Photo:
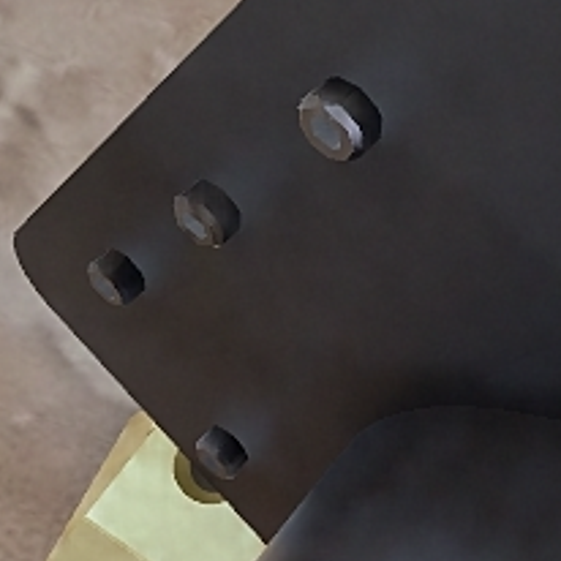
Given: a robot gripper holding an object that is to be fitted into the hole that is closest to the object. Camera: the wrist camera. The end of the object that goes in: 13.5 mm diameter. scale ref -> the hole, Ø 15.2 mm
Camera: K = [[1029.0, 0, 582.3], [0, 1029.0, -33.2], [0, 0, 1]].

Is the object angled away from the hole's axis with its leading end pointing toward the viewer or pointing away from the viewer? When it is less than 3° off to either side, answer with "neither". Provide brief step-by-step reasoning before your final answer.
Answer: Leading end at (215, 463)
10 mm back along its center line: (238, 451)
If it were straight, that would be at (235, 435)
The difference has a component of 9.3 px toward the viewer
At about 4.47 px/mm, that's 9.3 / 4.47 = 2.1 mm
Its tail end leans asin(2.1 / 10) = 12° that way, so its leading end points away from the viewer
Answer: away
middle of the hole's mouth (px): (209, 468)
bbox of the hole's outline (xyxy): [172, 433, 244, 504]
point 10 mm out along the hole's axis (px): (229, 441)
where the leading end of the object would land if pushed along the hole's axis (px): (211, 468)
